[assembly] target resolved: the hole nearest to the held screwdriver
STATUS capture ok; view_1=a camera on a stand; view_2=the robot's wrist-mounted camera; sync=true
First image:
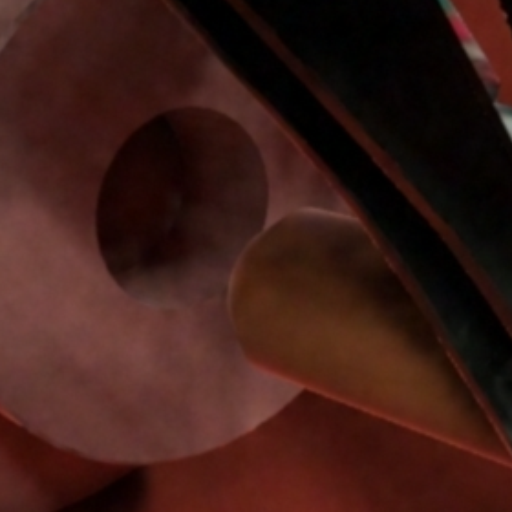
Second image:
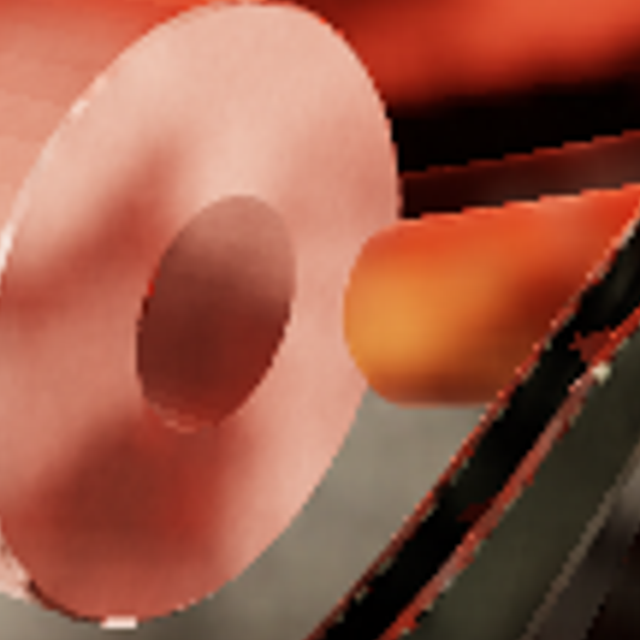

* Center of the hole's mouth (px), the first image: (184, 209)
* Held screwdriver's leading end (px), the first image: (254, 279)
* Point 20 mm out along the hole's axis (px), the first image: (309, 246)
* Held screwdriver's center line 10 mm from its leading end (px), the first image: (345, 307)
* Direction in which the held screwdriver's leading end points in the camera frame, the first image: [-0.67, -0.28, 0.68]
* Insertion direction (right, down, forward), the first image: [-0.40, -0.23, 0.88]
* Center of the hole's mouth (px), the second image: (220, 313)
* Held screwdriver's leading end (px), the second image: (372, 318)
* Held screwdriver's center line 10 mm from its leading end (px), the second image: (464, 309)
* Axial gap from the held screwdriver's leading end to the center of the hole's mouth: 12.9 mm
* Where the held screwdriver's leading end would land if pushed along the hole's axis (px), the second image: (253, 284)
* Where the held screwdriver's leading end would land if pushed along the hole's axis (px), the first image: (178, 253)
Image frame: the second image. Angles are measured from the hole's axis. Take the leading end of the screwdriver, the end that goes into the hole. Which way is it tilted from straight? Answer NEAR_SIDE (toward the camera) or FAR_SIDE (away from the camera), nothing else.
FAR_SIDE
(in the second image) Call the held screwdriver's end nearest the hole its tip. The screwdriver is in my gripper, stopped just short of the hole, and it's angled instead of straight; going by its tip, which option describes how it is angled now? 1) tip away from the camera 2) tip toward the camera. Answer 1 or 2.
1
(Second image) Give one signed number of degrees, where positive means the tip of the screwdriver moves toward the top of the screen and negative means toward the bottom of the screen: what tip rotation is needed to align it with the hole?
16
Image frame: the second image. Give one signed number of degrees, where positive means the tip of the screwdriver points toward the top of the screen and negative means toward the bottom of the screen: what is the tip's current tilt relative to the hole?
-16
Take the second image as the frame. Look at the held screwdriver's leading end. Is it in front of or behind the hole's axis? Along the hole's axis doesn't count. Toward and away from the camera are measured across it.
Behind
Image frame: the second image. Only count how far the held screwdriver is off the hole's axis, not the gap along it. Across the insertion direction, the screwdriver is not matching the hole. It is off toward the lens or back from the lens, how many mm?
Back from the lens, 3.3 mm.
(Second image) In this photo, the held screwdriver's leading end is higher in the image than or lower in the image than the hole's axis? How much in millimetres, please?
3.2 mm higher
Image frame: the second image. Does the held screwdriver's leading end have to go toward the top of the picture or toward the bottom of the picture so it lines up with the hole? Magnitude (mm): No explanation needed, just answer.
3.2 mm down
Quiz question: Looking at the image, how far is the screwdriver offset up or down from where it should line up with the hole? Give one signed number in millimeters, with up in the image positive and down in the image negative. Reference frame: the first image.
-4.5 mm
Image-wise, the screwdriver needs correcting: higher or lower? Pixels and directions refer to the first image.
Higher
